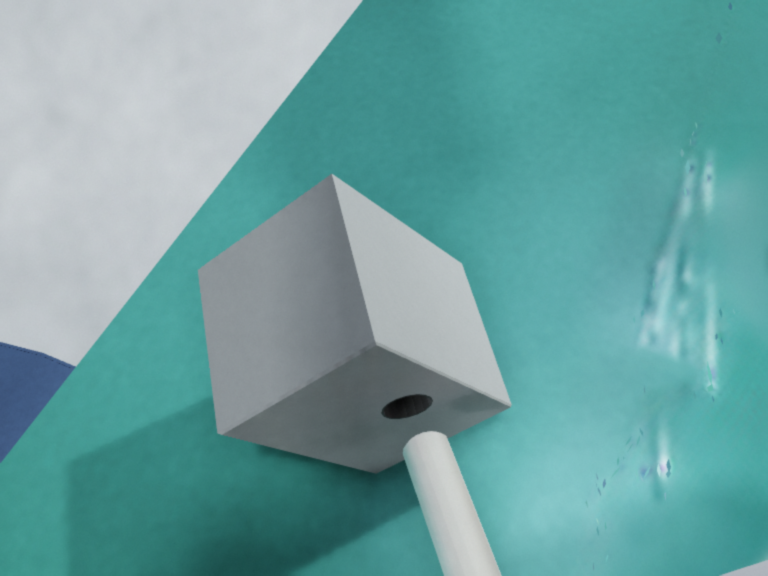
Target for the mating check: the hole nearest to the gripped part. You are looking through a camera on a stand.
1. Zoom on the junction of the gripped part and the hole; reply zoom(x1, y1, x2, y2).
zoom(300, 256, 620, 576)
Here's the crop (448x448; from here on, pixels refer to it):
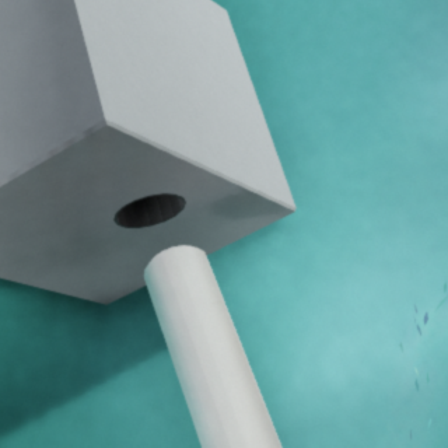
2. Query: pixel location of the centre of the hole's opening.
(150, 211)
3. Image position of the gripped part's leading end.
(173, 262)
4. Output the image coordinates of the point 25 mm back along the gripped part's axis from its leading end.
(225, 403)
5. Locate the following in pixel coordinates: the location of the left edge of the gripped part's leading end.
(142, 272)
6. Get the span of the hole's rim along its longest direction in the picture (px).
69 px
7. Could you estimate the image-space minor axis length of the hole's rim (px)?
27 px
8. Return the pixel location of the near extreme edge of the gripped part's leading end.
(168, 244)
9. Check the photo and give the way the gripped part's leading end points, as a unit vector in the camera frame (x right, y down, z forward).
[-0.26, -0.68, 0.69]
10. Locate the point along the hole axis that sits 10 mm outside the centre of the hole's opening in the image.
(165, 267)
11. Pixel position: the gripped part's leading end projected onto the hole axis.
(164, 263)
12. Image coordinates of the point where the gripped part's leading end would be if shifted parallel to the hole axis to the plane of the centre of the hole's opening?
(159, 209)
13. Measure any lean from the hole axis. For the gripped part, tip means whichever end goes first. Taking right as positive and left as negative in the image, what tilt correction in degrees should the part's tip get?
4°
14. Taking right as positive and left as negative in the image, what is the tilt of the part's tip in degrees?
-4°
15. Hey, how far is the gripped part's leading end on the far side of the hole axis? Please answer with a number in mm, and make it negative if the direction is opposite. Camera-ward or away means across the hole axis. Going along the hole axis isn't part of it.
0
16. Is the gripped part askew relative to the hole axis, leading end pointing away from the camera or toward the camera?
Away
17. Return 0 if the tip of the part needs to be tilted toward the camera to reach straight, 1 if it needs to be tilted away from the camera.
0
